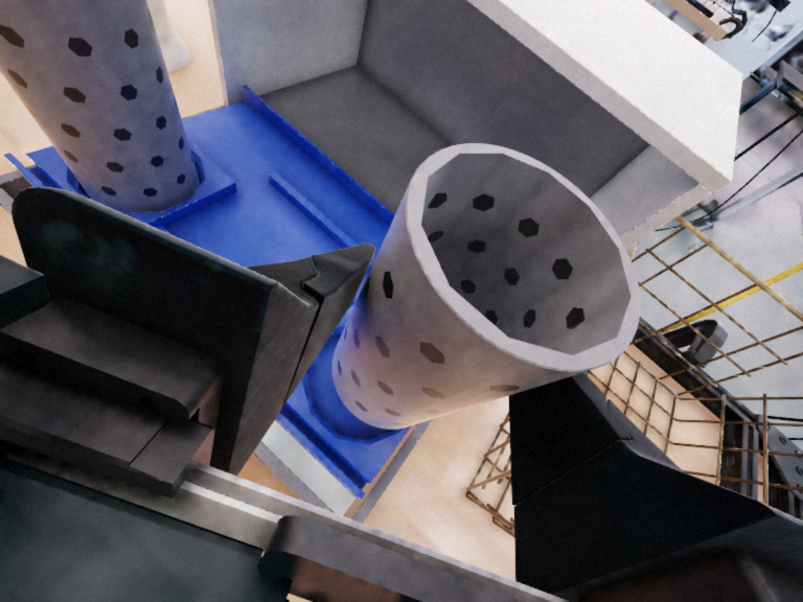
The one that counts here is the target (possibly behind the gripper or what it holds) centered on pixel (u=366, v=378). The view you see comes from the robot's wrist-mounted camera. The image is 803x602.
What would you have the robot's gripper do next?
Shift the held item 7.1 mm to the left. Then slide it straight in.
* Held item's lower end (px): (390, 367)
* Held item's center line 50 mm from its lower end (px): (429, 332)
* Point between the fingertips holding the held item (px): (448, 299)
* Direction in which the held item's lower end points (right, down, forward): [-0.31, 0.43, 0.84]
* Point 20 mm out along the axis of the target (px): (374, 369)
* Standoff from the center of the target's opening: 24.3 mm
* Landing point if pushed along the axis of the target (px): (378, 378)
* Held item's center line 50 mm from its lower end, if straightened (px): (428, 331)
